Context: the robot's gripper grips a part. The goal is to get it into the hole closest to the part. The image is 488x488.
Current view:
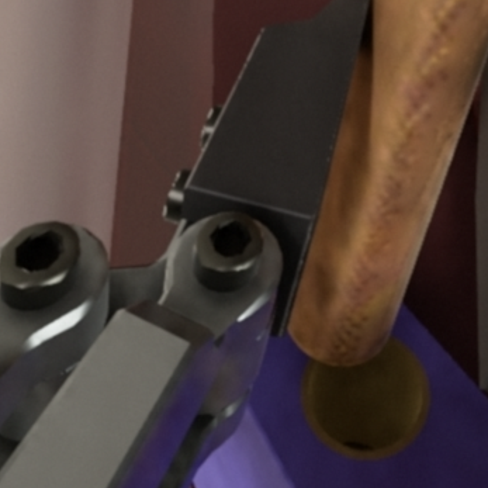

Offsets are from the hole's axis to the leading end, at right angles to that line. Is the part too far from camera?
Yes

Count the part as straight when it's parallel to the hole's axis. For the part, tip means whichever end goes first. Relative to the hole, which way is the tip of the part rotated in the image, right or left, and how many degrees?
Left, 8 degrees

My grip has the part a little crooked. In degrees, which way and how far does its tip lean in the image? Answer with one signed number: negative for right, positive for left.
8°

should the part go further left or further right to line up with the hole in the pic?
further right

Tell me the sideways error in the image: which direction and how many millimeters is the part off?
Left, 8.0 mm
